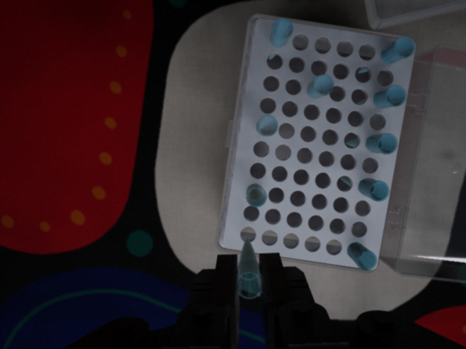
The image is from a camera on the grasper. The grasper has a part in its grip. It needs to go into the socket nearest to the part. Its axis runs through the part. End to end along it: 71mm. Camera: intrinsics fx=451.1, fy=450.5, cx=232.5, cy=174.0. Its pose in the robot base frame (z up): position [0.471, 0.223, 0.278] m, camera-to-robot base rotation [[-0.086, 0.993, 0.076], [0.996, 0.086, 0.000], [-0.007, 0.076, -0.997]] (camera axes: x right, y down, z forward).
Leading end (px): [247, 239]
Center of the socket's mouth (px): [248, 234]
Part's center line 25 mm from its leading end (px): [247, 251]
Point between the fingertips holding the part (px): [249, 289]
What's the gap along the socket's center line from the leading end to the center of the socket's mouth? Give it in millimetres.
Unclear from nearly end-on: roughly 0 to 18 mm. A look from the side would settle it.
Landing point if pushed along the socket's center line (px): [247, 238]
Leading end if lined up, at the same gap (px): [248, 236]
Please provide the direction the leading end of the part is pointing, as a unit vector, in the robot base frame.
[0.02, 0.02, -1.00]
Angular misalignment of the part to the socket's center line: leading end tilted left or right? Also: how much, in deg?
Right, 1°
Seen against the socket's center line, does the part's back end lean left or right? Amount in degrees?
Left, 1°
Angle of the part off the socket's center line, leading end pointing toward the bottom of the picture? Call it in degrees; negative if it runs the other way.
1
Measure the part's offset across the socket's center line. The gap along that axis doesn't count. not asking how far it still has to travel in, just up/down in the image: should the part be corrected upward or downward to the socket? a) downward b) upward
b
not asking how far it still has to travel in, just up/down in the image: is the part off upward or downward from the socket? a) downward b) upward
a
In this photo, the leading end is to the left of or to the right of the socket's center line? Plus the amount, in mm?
Left, 0.6 mm
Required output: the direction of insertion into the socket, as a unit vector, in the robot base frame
[0.00, 0.00, -1.00]
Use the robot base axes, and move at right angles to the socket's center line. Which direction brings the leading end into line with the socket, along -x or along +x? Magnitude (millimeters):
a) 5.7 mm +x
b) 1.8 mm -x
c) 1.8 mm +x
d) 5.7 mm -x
b
